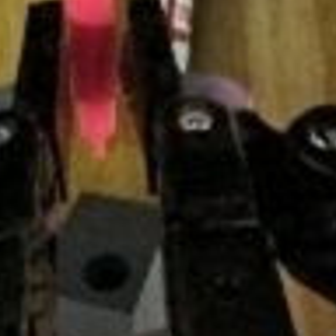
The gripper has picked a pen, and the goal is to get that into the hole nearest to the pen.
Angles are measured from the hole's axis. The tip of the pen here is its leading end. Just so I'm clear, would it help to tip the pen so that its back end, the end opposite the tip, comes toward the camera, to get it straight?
No
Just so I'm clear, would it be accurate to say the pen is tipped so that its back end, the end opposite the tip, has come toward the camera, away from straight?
Yes
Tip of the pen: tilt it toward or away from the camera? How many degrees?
Toward, 8.9°
